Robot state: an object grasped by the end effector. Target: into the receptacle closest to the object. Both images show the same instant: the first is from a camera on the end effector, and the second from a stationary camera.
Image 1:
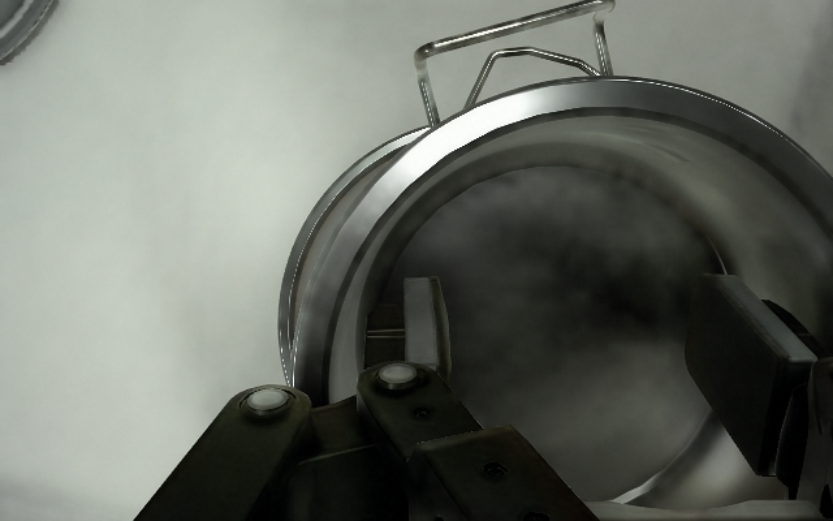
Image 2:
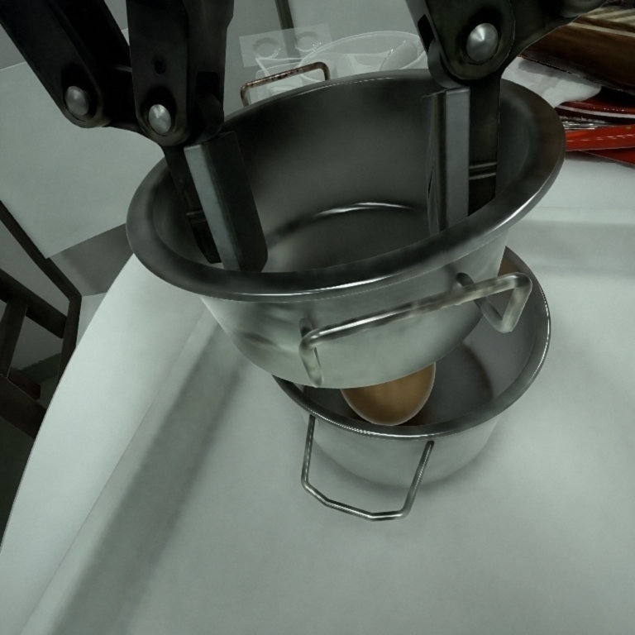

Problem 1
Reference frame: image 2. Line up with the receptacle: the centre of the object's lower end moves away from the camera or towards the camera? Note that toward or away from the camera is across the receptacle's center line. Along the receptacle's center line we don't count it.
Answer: Towards

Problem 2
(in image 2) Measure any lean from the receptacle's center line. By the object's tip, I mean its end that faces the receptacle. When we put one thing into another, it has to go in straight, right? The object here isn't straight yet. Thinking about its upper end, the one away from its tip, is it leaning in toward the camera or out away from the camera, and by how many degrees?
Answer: Out away from the camera, 3 degrees.

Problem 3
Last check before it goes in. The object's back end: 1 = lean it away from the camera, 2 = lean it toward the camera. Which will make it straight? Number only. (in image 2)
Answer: 2

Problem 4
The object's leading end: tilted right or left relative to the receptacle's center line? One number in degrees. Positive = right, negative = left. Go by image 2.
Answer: 3

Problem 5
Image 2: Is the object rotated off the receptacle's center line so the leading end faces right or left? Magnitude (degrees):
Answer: 3 degrees right

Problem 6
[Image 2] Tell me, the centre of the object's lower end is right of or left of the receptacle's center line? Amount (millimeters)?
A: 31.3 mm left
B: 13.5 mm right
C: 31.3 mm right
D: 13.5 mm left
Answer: D

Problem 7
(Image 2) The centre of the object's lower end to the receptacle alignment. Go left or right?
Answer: Right
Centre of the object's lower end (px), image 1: [550, 339]
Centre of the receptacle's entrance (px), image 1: [485, 326]
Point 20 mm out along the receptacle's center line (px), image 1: [490, 337]
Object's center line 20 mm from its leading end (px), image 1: [569, 358]
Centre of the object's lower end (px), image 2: [350, 280]
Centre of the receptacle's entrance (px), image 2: [392, 300]
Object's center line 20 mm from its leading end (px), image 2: [341, 230]
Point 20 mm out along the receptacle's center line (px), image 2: [392, 257]
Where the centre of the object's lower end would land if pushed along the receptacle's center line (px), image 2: [353, 300]
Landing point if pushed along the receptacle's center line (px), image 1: [544, 333]
